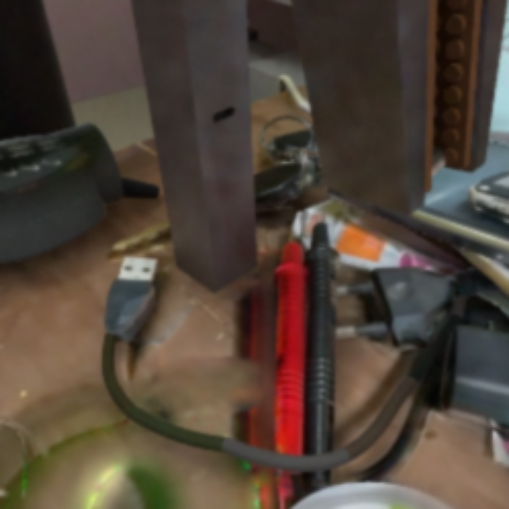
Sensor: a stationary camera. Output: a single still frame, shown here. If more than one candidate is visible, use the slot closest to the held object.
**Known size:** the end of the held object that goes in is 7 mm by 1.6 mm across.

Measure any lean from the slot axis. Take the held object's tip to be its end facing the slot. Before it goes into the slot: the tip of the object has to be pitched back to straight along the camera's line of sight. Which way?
Toward the lens
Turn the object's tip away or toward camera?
toward
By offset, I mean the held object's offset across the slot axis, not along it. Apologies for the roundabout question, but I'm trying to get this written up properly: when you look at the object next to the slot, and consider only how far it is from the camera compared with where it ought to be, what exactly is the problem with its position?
It's too close to the camera
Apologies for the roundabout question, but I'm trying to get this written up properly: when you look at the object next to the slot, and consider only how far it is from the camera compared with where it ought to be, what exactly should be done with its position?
Move it farther from the camera
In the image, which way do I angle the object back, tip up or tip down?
Tip up
